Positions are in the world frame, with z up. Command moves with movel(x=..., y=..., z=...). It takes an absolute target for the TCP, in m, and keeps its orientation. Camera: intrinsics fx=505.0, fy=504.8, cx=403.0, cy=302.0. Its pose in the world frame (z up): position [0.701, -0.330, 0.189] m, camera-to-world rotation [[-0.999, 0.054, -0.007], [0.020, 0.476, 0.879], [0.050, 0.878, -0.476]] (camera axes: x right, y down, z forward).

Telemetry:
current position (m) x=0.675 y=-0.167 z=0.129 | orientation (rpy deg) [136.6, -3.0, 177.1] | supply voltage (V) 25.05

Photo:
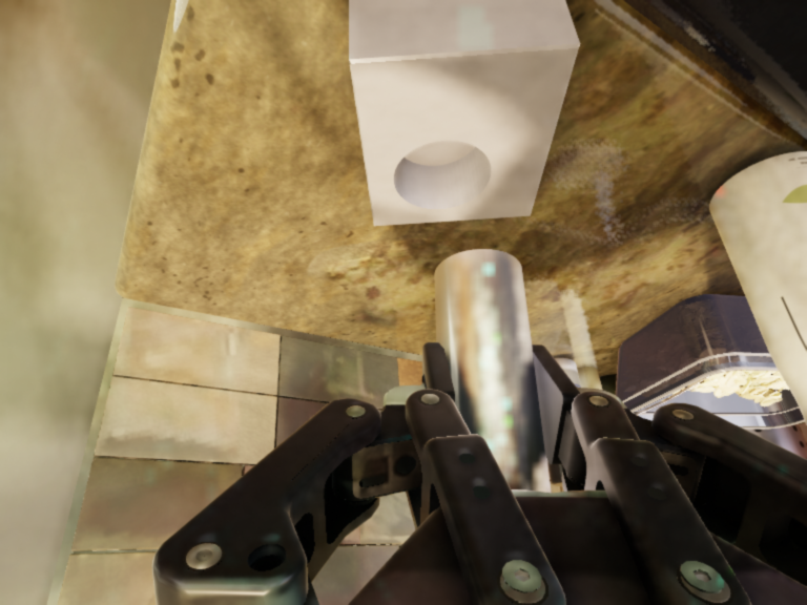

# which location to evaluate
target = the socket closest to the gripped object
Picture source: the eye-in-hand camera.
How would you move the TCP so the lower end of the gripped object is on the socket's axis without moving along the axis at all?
movel(x=0.686, y=-0.181, z=0.129)

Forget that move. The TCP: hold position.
movel(x=0.675, y=-0.167, z=0.129)
